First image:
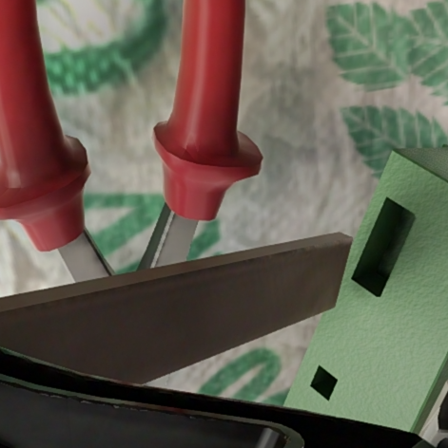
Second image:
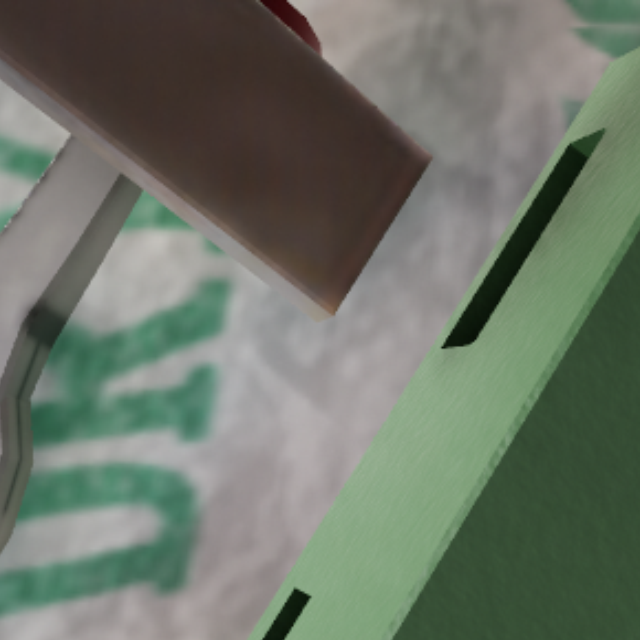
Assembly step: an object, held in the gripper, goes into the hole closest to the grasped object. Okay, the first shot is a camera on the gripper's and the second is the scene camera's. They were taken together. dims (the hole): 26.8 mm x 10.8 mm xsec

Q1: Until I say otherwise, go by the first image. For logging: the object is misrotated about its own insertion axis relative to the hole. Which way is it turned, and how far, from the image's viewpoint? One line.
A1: counterclockwise 10 degrees
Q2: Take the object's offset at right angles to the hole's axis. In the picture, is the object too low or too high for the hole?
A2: It's too low in the picture.
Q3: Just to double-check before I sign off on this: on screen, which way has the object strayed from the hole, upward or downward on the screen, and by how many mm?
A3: Downward, 3.3 mm
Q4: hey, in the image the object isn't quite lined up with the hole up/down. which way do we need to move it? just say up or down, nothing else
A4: up
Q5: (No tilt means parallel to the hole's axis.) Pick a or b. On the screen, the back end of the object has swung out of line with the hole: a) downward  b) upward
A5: a
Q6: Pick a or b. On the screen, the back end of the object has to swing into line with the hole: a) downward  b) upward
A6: b
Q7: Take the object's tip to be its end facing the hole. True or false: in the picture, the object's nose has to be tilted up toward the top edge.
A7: False
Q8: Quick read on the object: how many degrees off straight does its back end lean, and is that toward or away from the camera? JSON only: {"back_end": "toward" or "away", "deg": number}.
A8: {"back_end": "toward", "deg": 6}
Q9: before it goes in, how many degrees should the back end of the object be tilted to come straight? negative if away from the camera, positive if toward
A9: -6°
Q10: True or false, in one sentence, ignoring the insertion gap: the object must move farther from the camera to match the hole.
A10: False, it must not move farther from the camera.
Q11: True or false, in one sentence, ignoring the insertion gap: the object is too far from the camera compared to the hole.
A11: True, it is too far from the camera.
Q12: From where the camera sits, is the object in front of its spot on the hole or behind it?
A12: behind
